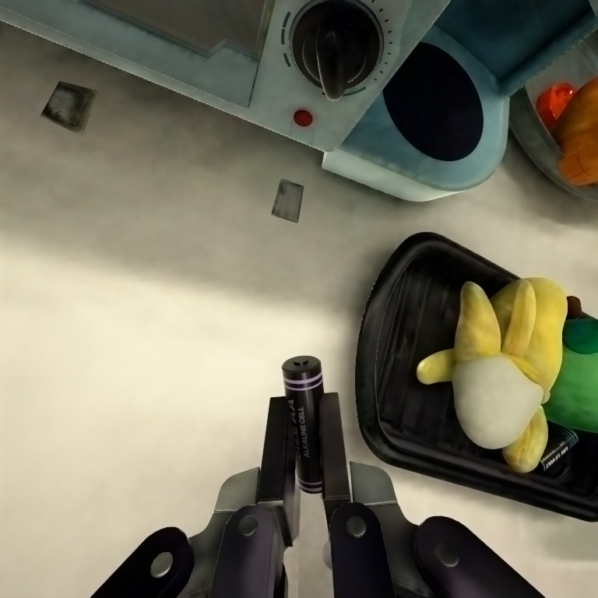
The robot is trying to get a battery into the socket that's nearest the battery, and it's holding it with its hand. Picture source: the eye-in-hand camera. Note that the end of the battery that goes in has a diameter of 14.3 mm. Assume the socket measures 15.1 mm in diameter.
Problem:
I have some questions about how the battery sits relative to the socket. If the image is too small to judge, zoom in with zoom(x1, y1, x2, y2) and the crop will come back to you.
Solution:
zoom(160, 288, 470, 598)
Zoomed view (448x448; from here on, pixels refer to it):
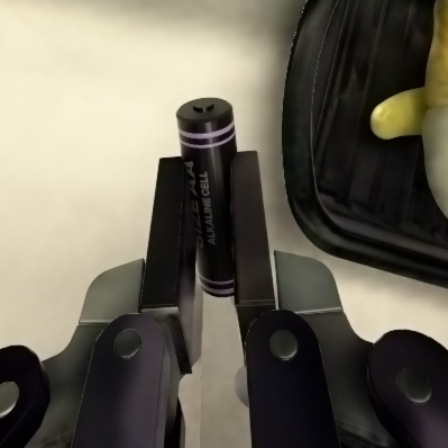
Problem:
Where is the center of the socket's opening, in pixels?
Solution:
(261, 384)
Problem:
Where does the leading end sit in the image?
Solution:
(224, 277)
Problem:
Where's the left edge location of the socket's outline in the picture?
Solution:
(234, 384)
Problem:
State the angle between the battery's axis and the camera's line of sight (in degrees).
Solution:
47 degrees
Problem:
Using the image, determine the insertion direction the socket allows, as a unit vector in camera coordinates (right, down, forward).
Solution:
[0.06, 0.99, 0.13]
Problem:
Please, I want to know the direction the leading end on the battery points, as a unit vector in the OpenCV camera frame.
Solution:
[0.12, 0.97, 0.21]
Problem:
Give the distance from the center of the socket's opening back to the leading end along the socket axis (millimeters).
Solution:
33.4 mm
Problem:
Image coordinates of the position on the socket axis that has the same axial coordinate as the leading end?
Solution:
(255, 275)
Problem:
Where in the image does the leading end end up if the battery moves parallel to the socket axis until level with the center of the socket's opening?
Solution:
(231, 386)
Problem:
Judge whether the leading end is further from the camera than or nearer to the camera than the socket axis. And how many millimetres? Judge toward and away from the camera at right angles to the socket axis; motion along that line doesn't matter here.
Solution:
nearer, 0.5 mm
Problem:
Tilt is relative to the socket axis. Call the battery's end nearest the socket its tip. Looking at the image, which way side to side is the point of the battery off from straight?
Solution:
Right
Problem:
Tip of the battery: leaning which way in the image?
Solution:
Right
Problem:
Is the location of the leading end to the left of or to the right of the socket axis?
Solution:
left
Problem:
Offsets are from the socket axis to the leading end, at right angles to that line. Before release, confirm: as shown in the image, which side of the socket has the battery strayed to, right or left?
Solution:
Left
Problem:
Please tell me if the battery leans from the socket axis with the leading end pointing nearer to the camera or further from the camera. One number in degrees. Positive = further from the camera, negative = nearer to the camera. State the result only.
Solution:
5
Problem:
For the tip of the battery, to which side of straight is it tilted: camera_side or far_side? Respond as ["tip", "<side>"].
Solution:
["tip", "far_side"]
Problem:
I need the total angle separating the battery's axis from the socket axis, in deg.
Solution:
5 degrees
